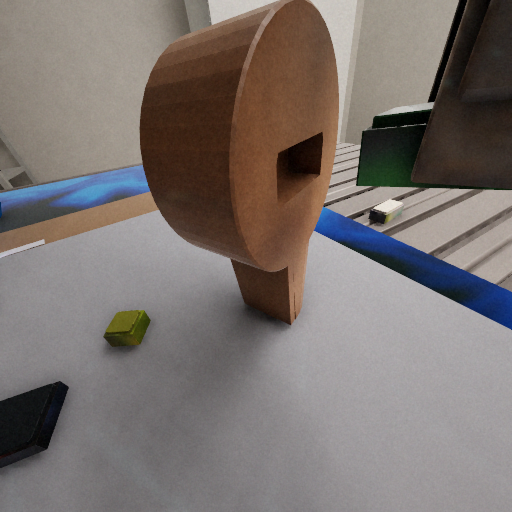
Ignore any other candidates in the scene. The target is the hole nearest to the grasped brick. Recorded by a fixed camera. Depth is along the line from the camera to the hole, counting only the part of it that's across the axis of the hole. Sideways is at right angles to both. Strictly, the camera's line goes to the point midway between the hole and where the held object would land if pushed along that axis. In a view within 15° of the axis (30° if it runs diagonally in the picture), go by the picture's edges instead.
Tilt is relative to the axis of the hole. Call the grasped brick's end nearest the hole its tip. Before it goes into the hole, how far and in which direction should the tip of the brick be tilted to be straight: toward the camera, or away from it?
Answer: 2° toward the camera
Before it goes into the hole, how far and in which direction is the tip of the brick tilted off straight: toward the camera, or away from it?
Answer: 2° away from the camera
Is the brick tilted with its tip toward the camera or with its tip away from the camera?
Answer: It's tilted 2° with its tip away from the camera.
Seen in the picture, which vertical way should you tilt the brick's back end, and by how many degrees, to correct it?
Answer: Down, 4°
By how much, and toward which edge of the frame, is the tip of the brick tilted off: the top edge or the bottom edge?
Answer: 4° toward the bottom edge
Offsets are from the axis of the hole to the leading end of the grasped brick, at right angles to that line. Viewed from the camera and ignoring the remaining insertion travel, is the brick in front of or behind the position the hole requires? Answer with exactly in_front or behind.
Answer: in_front
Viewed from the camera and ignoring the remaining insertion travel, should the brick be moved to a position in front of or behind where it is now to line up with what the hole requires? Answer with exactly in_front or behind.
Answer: behind
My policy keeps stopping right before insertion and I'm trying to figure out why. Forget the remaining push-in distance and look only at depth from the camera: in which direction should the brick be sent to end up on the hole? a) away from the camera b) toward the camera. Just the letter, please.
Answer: a
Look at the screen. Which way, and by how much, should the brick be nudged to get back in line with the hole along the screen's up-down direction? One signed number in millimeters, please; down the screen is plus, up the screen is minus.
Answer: +6.9 mm
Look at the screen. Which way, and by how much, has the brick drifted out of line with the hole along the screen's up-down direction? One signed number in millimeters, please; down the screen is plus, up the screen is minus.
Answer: -6.9 mm
